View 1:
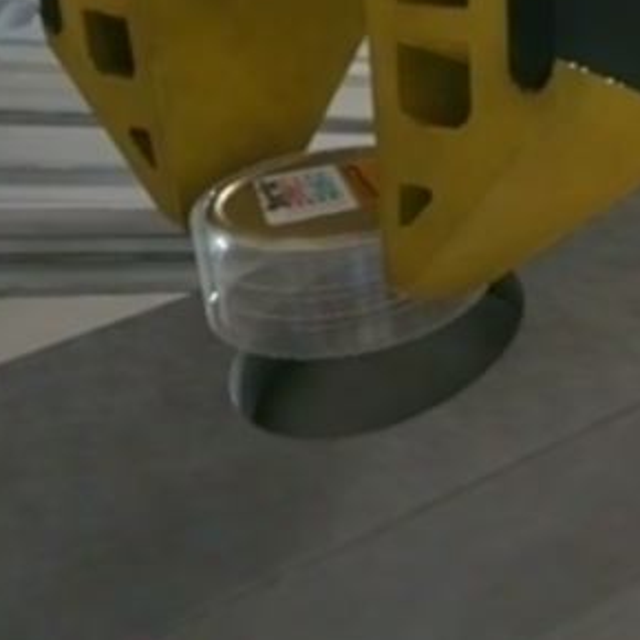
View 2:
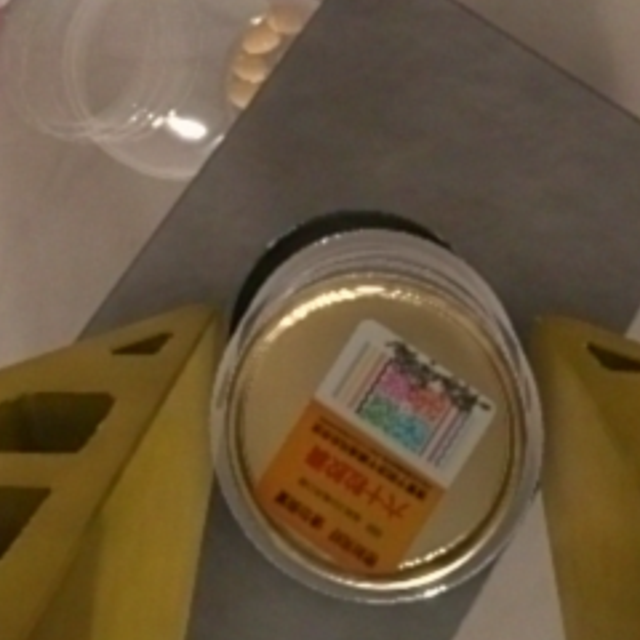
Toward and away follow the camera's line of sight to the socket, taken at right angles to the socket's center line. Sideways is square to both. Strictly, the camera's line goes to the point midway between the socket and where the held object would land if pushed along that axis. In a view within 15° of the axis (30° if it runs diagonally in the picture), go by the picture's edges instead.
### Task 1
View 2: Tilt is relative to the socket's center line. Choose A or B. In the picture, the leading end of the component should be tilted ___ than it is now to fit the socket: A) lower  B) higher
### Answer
A
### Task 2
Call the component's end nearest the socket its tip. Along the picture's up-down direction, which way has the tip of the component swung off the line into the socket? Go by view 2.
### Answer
Upward
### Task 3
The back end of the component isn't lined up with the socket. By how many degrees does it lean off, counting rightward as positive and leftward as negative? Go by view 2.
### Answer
-2.3°
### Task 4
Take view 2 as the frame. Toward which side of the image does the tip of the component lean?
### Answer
Right
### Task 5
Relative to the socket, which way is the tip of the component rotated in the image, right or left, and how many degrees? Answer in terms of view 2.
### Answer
Right, 2.3 degrees
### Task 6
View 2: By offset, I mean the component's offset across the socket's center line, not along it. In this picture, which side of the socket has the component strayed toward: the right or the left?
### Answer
It has strayed toward the right.
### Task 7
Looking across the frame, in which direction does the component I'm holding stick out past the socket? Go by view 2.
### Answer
To the right.
